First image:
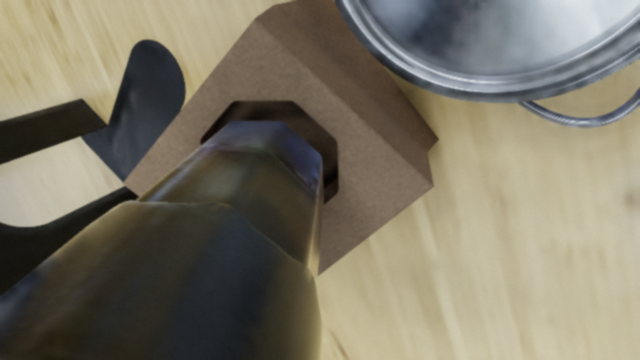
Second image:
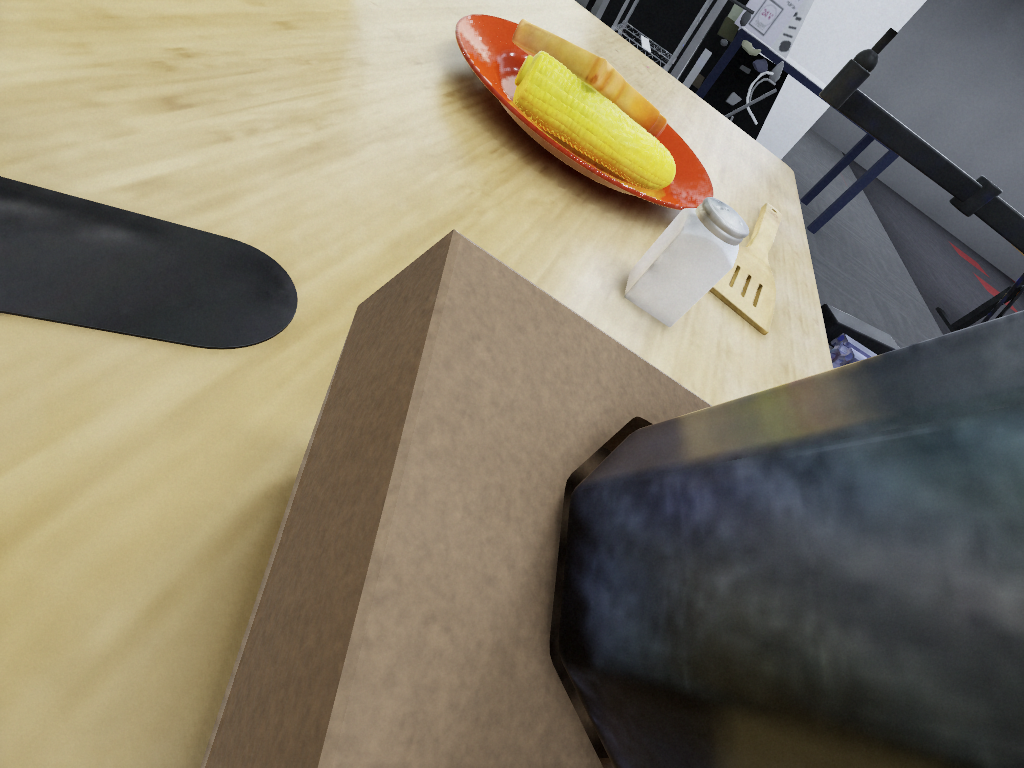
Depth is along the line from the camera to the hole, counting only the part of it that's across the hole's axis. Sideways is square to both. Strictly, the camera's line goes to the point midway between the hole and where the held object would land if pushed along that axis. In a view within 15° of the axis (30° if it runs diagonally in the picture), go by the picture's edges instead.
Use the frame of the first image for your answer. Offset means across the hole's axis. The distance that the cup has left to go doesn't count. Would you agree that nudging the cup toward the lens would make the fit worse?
No
